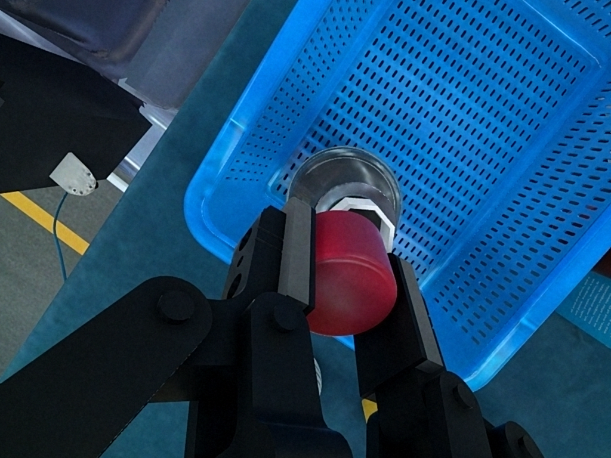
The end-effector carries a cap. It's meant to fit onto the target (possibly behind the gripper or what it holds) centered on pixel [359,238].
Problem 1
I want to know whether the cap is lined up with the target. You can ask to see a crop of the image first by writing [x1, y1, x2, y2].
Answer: [210, 130, 430, 350]
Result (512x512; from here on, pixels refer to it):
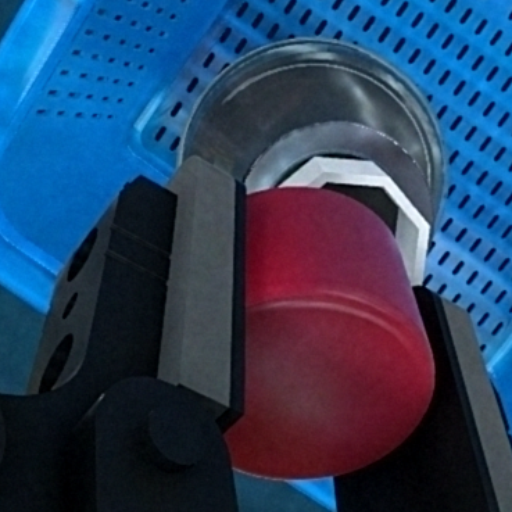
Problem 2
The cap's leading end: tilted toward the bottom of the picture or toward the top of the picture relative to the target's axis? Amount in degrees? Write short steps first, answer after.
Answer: Leading end at [289, 283]
20 mm back along its center line: [302, 393]
If it were straight, that would be at [297, 332]
The difference has a component of 66.1 px toward the bottom of the picture
At about 8.69 px/mm, that's 66.1 / 8.69 = 7.6 mm
Its rear end leans asin(7.6 / 20) = 22° that way, so its leading end points toward the top of the picture
Answer: 22° up
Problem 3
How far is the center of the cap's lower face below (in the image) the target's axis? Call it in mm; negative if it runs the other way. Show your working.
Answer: Leading end at [289, 283], target at [348, 251]
Gap along the axis ≈ 14.1 mm
Pushed straight on, it lands at [284, 257]
Its miss has a component of 6.6 px toward the bottom of the picture
Scale that way ≈ 6.69 px/mm
Offset = 6.6 / 6.69 = 1.0 mm
Answer: +1.0
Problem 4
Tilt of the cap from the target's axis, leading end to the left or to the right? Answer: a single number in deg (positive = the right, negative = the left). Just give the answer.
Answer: -2
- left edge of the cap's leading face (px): [175, 285]
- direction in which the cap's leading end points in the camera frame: [-0.01, -0.56, 0.83]
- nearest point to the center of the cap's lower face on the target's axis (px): [360, 276]
